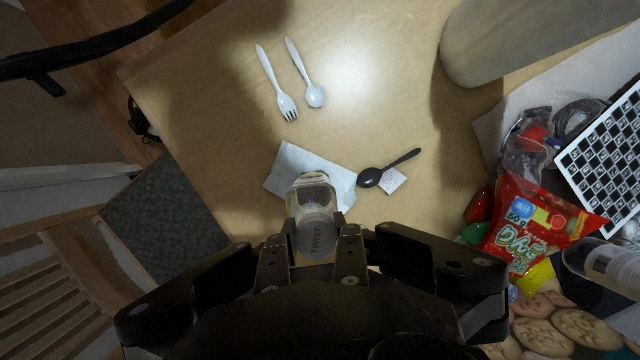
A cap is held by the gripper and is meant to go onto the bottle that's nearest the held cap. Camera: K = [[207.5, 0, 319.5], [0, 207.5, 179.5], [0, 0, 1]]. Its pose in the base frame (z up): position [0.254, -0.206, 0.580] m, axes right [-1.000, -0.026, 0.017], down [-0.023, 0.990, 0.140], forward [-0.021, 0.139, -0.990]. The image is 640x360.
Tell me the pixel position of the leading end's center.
(316, 231)

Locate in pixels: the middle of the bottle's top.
(310, 226)

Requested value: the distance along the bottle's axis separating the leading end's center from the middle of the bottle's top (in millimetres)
17

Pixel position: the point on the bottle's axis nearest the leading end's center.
(310, 233)

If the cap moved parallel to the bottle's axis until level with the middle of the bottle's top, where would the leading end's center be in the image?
(316, 223)

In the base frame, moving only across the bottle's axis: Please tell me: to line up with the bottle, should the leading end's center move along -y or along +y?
+y

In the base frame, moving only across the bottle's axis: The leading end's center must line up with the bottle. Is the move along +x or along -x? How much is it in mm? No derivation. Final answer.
5 mm +x

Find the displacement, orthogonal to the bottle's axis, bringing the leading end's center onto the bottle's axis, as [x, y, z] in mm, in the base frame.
[5.0, 2.2, 0.0]

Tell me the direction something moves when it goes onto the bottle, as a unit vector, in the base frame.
[0.00, 0.00, -1.00]

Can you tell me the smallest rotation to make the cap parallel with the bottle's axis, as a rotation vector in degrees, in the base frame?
[-4, 0, 0]
